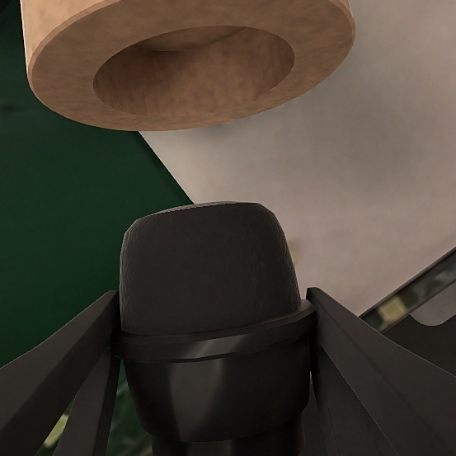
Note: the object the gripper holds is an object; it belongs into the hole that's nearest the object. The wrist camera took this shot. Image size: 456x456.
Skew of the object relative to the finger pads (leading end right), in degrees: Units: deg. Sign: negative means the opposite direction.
-7

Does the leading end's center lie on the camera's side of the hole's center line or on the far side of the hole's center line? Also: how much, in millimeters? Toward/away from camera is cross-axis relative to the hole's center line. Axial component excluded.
far side, 8.1 mm

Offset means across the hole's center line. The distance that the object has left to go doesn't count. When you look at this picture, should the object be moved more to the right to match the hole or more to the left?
right

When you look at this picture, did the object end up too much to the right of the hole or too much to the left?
left

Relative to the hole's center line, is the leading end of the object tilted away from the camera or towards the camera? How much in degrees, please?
towards, 1°

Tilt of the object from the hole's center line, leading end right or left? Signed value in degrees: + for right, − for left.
+1

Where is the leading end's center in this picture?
(197, 205)

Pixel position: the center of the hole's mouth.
(195, 81)

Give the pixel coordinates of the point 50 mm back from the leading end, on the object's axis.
(223, 404)

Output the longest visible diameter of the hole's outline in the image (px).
203 px

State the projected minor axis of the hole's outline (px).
86 px

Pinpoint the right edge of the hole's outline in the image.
(293, 66)

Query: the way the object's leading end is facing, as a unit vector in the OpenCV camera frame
[-0.13, -0.98, 0.13]

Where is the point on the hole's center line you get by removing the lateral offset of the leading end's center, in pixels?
(213, 199)

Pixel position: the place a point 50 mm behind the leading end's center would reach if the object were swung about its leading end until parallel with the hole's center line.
(227, 405)
